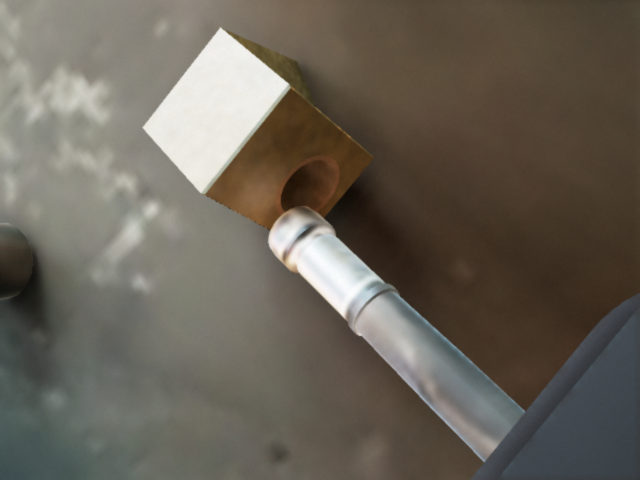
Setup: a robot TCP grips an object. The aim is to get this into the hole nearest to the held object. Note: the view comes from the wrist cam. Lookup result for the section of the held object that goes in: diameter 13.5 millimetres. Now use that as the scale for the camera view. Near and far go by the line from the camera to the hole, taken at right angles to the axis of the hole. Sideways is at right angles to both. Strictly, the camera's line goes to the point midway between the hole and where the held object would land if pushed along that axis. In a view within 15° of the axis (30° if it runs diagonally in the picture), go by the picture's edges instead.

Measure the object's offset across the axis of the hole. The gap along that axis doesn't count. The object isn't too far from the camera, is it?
No, it isn't.
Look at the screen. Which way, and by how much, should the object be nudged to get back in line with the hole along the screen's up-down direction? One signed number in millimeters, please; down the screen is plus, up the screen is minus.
-9.5 mm
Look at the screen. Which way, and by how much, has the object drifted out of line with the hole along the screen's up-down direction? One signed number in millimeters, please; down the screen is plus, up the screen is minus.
+9.5 mm
